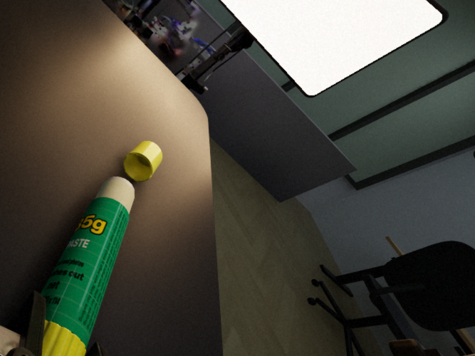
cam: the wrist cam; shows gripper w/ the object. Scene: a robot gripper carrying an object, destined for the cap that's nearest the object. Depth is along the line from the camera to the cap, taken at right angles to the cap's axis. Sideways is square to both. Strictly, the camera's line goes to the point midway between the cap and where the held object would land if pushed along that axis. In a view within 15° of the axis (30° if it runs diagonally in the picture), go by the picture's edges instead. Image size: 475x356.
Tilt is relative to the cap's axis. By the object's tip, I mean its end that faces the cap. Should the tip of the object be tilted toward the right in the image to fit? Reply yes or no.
yes
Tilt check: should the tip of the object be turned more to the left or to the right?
right
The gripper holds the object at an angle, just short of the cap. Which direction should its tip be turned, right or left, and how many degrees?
Right, 12.7 degrees
